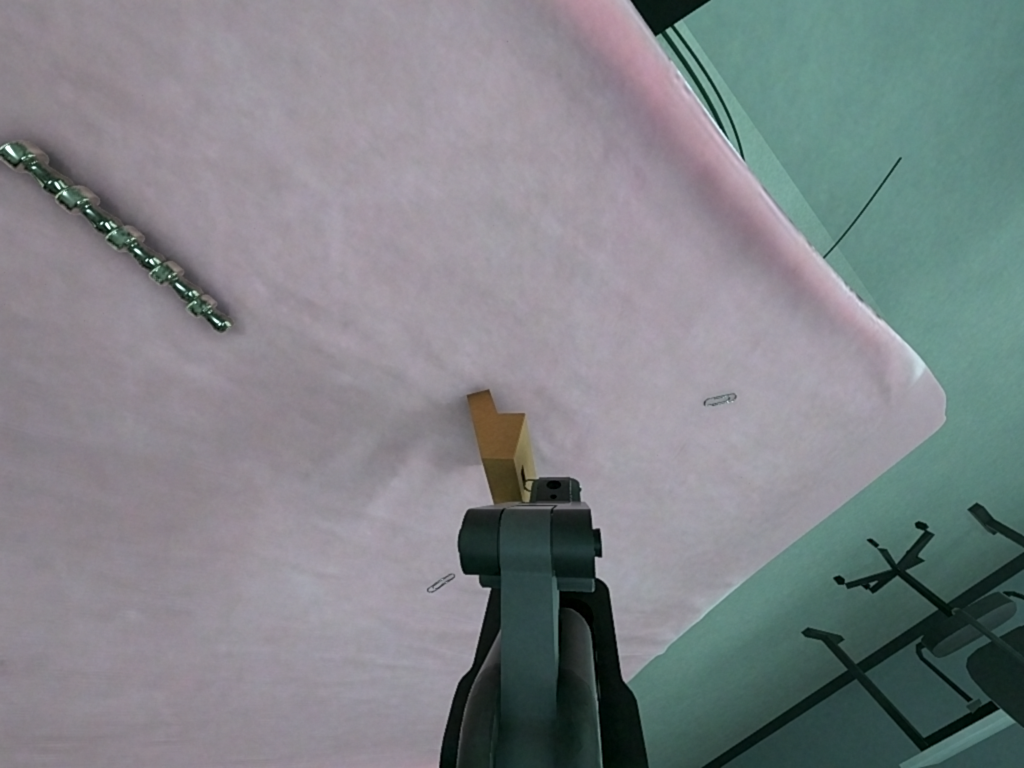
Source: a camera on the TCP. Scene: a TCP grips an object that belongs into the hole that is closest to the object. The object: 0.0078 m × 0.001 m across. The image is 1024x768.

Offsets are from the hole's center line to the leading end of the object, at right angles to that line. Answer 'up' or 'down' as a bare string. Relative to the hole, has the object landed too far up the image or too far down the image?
down
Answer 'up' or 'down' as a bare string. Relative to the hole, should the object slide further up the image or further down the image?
up
